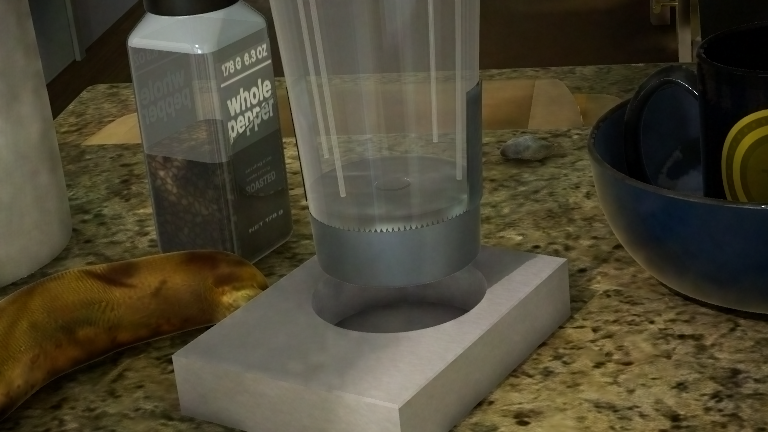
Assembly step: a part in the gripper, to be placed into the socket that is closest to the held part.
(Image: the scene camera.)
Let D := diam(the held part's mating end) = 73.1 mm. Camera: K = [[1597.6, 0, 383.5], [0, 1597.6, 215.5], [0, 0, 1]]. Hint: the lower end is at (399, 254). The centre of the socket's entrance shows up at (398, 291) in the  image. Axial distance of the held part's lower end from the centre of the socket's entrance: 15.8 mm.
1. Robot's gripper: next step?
Shift the part 1.8 mm to the left and 4.4 mm nearer to the camera. Then slide it straight in.
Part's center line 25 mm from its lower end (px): (394, 200)
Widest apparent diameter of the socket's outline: 176 px
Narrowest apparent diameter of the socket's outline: 77 px
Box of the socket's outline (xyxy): [311, 254, 487, 333]
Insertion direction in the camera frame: [0.10, 0.92, 0.39]
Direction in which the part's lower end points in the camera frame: [0.09, 0.92, 0.38]
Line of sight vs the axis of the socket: 64°
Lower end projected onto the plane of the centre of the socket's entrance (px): (402, 287)
